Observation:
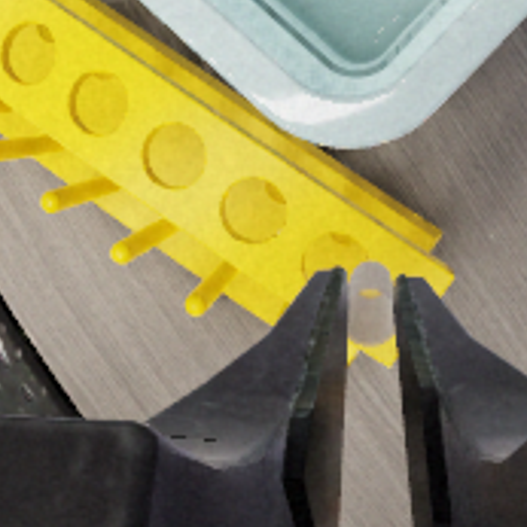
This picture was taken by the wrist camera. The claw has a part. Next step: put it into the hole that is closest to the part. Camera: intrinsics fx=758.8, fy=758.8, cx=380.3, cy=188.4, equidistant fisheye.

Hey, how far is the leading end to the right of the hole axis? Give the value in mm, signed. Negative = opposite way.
+12
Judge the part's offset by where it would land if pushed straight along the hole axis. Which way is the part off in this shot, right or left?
It's off to the right.
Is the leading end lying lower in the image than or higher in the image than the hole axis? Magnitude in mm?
2 mm higher
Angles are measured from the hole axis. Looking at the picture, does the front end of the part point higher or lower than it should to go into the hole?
lower
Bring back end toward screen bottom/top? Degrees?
Toward screen bottom, 8°
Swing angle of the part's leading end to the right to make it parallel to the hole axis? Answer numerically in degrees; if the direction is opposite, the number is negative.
+1
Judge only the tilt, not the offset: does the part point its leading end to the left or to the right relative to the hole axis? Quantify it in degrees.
1° left
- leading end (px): (371, 278)
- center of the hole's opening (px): (335, 265)
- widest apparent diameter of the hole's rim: 67 px
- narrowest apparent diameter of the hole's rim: 65 px
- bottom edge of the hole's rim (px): (335, 298)
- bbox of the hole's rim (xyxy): [301, 232, 368, 298]
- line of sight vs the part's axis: 6°
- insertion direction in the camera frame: [0.00, -0.11, 0.99]
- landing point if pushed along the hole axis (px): (372, 261)
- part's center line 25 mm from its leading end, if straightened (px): (369, 300)
